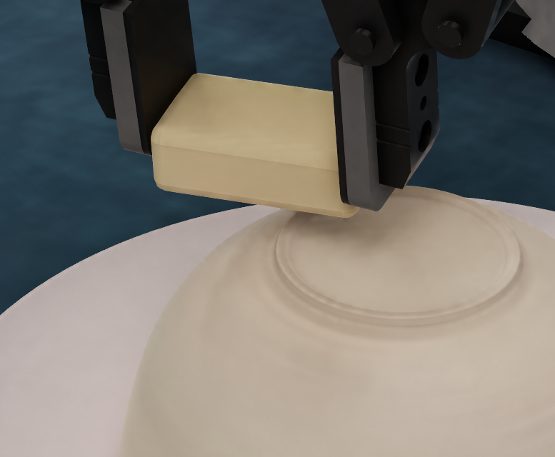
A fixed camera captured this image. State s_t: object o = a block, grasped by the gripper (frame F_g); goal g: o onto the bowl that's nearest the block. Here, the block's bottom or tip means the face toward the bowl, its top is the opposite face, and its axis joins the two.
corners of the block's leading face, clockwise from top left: [192, 128], [390, 157], [357, 224], [153, 193]

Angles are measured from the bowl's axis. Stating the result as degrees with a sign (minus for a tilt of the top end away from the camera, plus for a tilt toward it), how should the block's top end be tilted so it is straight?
-3.7°

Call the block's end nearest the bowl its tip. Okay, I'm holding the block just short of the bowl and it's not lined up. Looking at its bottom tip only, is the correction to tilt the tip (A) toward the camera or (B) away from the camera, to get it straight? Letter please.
A
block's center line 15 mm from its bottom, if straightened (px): [272, 111]

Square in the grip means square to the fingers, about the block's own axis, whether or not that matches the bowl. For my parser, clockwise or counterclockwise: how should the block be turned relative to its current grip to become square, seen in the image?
clockwise

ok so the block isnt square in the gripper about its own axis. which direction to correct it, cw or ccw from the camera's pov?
cw
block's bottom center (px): [272, 175]

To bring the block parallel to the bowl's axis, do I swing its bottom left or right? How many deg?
left, 2.3°

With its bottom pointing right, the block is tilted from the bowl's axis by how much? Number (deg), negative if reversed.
2.3
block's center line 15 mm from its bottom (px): [269, 114]
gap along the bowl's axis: 8.6 mm
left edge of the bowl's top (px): [271, 250]

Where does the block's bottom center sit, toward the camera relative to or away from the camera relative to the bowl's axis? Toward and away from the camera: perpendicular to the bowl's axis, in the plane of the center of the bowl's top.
away

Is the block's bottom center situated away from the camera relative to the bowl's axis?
yes
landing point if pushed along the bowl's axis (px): [272, 211]
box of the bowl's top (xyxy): [274, 187, 521, 322]

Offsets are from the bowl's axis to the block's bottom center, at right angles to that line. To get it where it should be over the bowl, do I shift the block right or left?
right
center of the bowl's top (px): [396, 252]
